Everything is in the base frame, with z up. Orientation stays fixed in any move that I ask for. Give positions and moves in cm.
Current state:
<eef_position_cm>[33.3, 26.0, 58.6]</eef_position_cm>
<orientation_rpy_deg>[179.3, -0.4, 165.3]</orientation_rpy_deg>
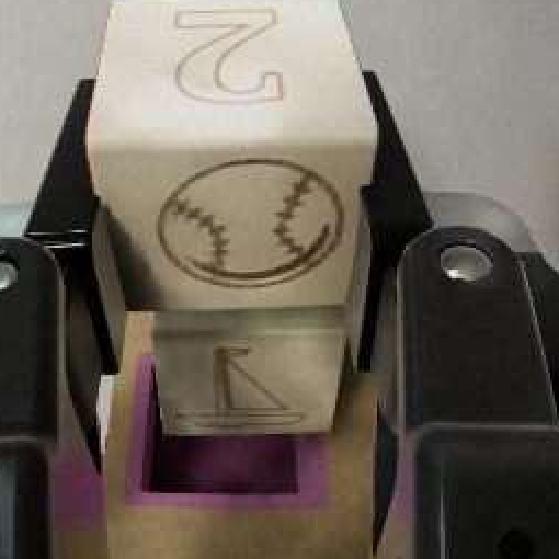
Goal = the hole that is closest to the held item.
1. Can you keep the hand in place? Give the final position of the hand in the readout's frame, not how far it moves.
[33.3, 26.0, 58.6]
